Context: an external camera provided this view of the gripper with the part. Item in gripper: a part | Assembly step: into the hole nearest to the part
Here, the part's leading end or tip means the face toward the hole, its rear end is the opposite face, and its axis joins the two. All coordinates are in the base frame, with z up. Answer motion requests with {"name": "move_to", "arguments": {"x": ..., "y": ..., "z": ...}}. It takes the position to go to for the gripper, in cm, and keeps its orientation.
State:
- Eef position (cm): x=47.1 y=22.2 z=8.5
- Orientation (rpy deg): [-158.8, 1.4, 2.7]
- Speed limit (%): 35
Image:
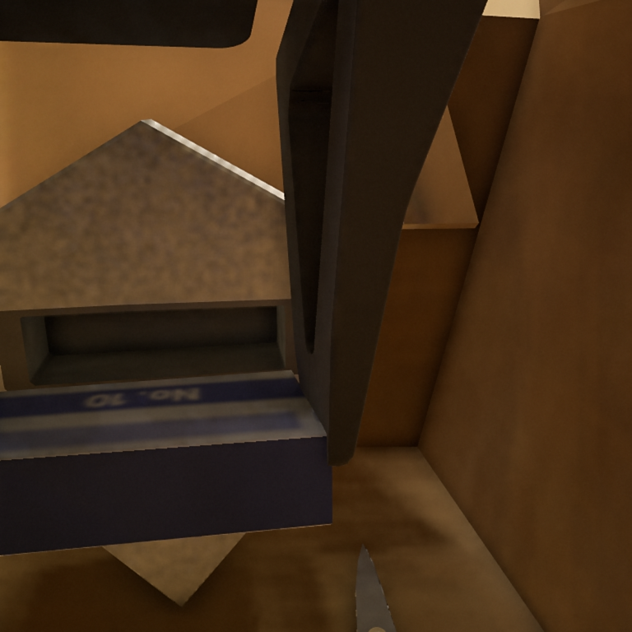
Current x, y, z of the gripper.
x=47.1 y=22.2 z=8.5
